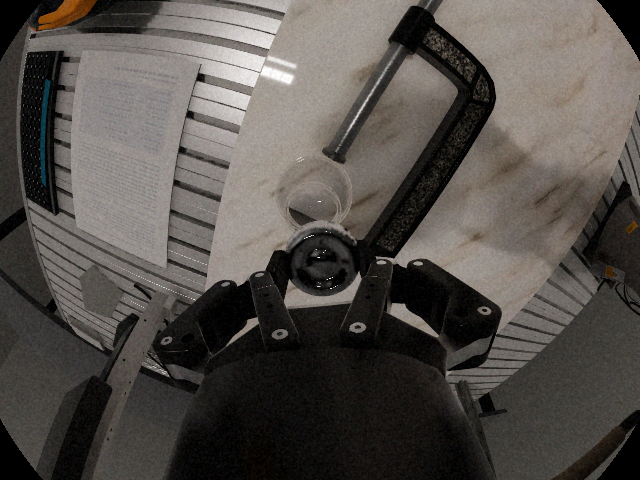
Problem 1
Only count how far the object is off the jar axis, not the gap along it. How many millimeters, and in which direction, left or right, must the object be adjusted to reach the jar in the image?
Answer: 8 mm, left

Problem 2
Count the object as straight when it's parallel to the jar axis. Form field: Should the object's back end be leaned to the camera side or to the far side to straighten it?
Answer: The back end should be leaned 13° to the far side.

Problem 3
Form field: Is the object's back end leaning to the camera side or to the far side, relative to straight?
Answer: The back end leans 13° to the camera side.

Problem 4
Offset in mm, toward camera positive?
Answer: -12 mm

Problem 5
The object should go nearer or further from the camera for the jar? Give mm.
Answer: Nearer, 12 mm.
